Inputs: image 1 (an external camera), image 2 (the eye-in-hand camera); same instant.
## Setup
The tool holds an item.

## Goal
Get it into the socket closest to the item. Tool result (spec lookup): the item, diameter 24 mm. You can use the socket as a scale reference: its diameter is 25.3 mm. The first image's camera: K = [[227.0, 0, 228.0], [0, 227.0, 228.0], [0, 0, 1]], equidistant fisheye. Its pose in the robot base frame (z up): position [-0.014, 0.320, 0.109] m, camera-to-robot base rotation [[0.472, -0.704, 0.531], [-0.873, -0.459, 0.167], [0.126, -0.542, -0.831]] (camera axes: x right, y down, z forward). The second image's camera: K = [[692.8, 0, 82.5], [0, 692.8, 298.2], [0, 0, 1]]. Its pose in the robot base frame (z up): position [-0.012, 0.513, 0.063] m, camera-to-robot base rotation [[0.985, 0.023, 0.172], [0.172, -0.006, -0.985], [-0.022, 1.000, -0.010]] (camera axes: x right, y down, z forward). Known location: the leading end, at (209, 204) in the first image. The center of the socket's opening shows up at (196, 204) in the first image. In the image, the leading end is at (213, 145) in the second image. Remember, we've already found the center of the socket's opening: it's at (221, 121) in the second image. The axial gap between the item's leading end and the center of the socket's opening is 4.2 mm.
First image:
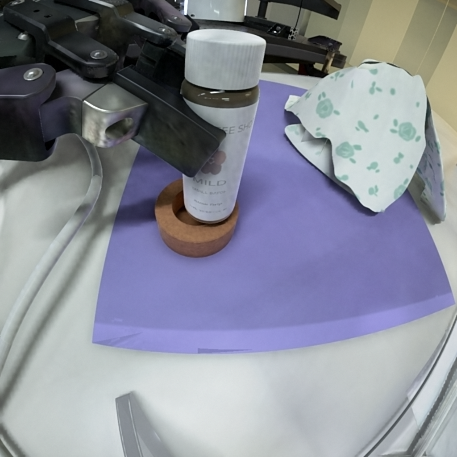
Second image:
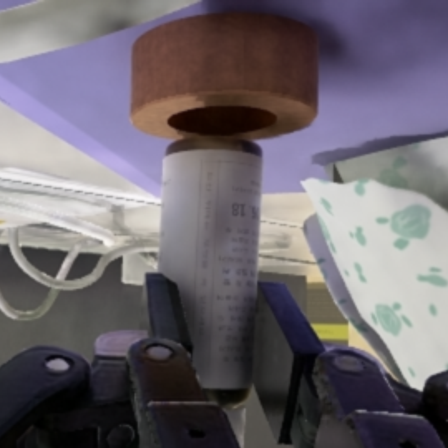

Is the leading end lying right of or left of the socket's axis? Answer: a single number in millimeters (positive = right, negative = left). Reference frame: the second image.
-1.7
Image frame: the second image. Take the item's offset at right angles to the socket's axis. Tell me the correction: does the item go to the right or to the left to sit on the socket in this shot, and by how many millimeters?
To the right, 1.7 millimeters
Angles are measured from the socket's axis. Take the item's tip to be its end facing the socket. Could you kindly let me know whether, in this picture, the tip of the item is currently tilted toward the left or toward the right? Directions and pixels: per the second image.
The tip is tilted toward the right.
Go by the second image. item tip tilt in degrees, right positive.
1.7
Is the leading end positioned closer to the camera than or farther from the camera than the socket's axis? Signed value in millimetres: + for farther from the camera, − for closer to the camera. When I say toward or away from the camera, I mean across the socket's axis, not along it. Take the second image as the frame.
6.5
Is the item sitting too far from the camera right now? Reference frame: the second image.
Yes
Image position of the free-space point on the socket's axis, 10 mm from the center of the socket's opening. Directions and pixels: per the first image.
(197, 191)
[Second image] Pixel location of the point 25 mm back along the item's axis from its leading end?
(208, 247)
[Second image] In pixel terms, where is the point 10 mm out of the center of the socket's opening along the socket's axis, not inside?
(220, 163)
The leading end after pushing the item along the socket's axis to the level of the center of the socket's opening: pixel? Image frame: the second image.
(213, 128)
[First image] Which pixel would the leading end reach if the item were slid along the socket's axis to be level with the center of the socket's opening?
(208, 209)
